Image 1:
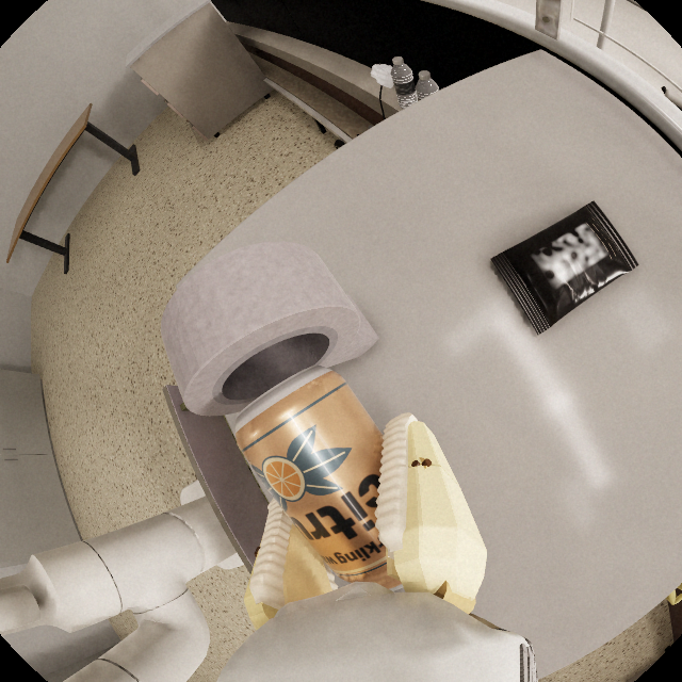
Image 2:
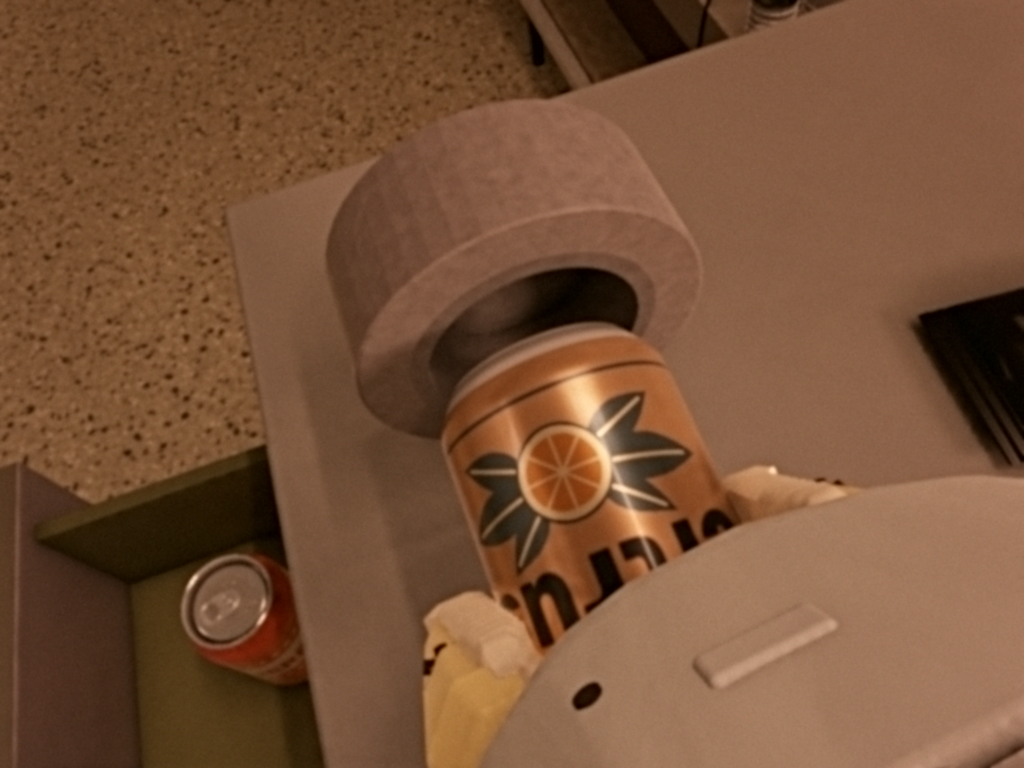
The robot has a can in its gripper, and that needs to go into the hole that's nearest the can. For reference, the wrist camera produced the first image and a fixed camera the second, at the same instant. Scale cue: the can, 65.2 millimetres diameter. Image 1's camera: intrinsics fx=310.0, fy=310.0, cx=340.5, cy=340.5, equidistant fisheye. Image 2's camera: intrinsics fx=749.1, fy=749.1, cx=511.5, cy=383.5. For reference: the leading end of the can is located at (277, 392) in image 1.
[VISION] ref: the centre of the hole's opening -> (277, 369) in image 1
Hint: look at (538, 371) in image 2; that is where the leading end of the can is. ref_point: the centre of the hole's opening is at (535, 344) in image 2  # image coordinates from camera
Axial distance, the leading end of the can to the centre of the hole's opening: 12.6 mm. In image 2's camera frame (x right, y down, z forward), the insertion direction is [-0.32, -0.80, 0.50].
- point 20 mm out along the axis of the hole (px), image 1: (294, 401)
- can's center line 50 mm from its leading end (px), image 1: (331, 471)
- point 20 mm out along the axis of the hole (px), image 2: (559, 399)
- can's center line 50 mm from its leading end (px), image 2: (607, 538)
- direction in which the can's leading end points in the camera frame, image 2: [-0.35, -0.87, 0.34]
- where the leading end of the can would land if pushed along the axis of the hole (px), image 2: (523, 336)
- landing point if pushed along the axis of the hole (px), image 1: (267, 372)
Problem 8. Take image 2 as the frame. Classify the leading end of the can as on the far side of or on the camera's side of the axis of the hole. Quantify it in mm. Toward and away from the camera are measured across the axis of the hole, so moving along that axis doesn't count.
camera's side, 7 mm
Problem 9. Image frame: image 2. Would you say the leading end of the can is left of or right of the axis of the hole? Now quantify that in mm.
left, 2 mm
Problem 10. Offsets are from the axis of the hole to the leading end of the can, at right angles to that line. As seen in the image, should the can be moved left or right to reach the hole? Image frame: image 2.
Right
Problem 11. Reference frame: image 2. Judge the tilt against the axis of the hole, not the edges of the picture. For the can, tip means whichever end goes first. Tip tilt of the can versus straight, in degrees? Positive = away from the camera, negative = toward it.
-10°
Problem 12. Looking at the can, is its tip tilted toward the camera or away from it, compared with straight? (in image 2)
toward
